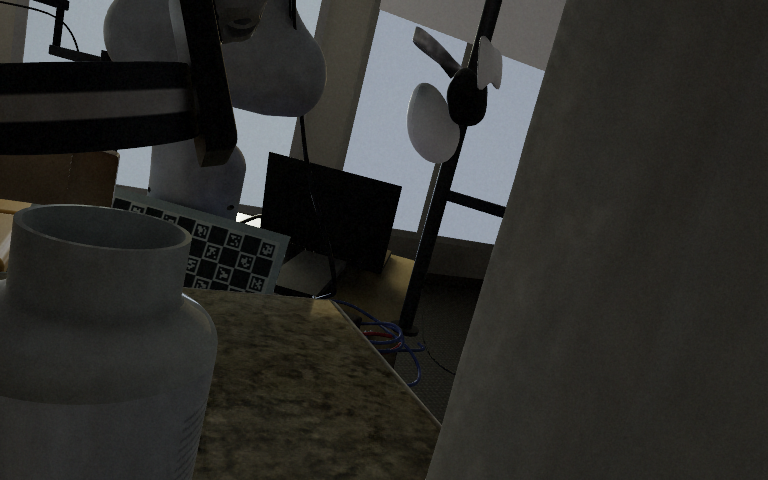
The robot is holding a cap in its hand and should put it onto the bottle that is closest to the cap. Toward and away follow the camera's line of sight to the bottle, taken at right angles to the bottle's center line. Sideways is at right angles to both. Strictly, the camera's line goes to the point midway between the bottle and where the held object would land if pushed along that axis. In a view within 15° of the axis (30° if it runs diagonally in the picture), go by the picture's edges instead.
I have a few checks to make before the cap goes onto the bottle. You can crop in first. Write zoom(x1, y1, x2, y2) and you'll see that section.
zoom(0, 0, 330, 330)
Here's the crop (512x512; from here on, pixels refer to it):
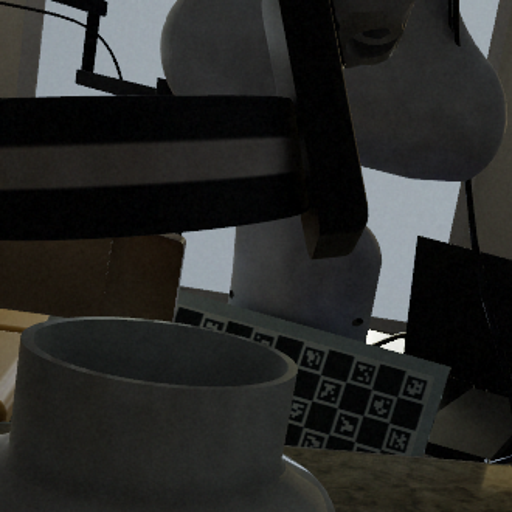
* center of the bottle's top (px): (169, 350)
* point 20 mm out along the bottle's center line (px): (192, 196)
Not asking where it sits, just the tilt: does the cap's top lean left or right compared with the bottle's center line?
left
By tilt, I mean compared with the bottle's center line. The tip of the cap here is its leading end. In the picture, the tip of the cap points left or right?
right
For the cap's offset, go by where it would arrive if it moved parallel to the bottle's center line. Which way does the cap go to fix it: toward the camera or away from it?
Toward the camera, 5.0 mm.
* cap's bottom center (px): (149, 219)
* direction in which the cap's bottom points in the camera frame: [0.03, 0.95, 0.30]
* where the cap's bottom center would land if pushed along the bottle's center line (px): (133, 335)
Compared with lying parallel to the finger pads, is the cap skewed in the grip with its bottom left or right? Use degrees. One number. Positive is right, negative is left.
0.2
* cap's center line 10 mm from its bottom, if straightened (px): (160, 140)
